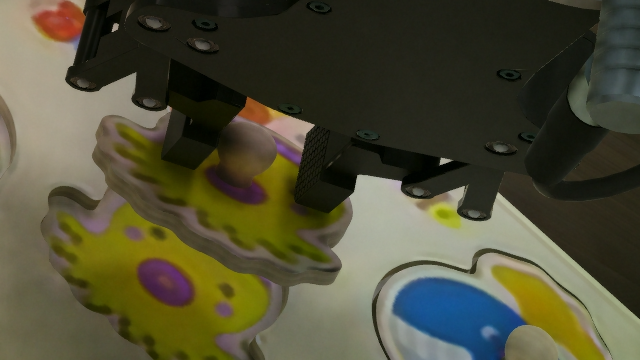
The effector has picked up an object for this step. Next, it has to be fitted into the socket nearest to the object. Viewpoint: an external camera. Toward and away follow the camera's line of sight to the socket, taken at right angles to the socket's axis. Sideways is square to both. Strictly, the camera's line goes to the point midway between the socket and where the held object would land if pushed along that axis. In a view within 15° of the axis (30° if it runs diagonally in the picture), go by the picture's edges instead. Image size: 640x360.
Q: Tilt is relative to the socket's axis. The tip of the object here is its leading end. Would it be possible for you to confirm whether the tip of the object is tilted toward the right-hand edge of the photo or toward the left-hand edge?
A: It is tilted toward the right-hand edge.
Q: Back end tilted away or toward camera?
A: away
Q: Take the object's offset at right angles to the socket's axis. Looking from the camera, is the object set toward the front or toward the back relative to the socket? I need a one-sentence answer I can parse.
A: It is set toward the front.
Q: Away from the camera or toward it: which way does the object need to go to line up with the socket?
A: away
